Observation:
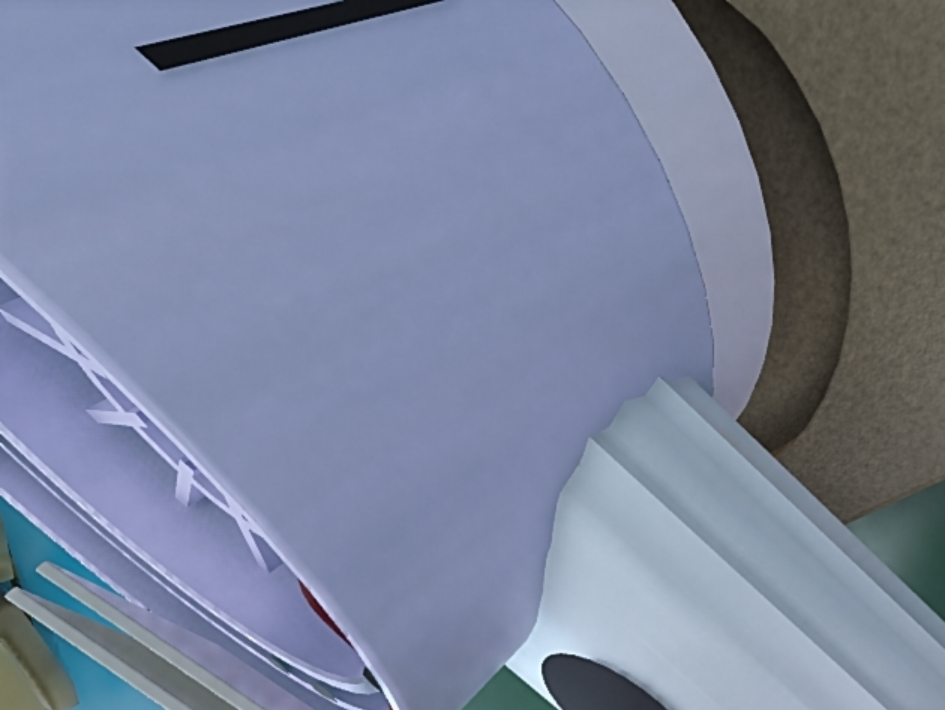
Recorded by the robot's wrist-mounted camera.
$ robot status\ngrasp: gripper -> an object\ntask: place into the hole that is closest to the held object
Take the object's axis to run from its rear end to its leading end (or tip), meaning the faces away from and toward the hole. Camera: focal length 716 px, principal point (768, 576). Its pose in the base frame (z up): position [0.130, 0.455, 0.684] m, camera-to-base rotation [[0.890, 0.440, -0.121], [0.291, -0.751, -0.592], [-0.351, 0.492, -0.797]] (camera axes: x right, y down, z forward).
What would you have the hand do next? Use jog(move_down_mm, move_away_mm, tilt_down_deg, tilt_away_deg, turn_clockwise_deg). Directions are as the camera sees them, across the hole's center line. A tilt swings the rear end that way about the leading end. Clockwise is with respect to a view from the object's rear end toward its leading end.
jog(7.1, 1.9, -12, -12, 0)

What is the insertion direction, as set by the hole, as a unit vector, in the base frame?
[0.00, 0.00, -1.00]

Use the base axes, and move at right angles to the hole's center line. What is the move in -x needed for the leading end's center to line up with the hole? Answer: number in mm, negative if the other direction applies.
-2.0

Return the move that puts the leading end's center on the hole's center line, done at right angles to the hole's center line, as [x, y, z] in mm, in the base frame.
[2.0, -7.1, 0.0]

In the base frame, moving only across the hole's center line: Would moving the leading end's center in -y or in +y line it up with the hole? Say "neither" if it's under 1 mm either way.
-y

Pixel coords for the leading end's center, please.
(546, 226)

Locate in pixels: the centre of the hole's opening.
(610, 274)

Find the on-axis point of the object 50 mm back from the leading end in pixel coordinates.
(125, 461)

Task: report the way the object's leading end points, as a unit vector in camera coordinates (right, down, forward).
[0.48, -0.66, 0.59]

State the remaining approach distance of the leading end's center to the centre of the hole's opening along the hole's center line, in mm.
13.6 mm

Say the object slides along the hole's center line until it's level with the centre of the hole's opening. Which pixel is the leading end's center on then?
(606, 215)
